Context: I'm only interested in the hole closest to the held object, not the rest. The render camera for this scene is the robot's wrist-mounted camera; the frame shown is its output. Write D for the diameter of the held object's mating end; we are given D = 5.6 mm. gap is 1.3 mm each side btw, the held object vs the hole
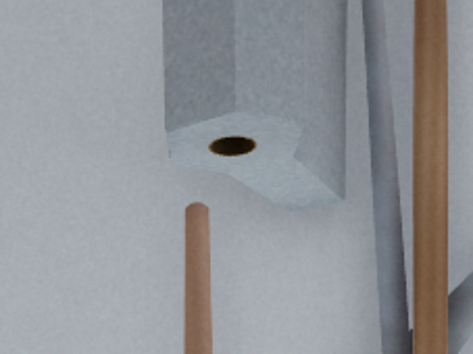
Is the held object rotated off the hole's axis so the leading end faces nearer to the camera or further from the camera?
further
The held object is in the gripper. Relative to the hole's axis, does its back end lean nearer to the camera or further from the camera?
nearer
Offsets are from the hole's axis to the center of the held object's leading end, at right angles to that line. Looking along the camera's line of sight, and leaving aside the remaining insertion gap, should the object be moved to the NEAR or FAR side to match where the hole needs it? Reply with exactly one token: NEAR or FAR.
FAR
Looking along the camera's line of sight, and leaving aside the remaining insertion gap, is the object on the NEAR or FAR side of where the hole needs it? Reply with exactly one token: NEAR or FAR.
NEAR
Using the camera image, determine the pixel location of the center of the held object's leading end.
[196, 206]
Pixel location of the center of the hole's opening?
[232, 146]
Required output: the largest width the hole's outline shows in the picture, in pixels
44
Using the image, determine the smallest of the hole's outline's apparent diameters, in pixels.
18
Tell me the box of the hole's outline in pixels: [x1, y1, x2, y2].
[210, 137, 254, 155]
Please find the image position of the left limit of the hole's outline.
[210, 147]
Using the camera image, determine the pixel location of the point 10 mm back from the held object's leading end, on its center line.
[197, 260]
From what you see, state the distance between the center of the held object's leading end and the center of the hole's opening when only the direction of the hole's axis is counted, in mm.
11.9
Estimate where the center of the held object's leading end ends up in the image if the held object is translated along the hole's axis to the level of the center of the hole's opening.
[195, 138]
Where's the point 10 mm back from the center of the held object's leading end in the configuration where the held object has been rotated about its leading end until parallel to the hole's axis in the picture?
[197, 262]
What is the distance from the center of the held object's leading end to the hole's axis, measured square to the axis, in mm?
8.1
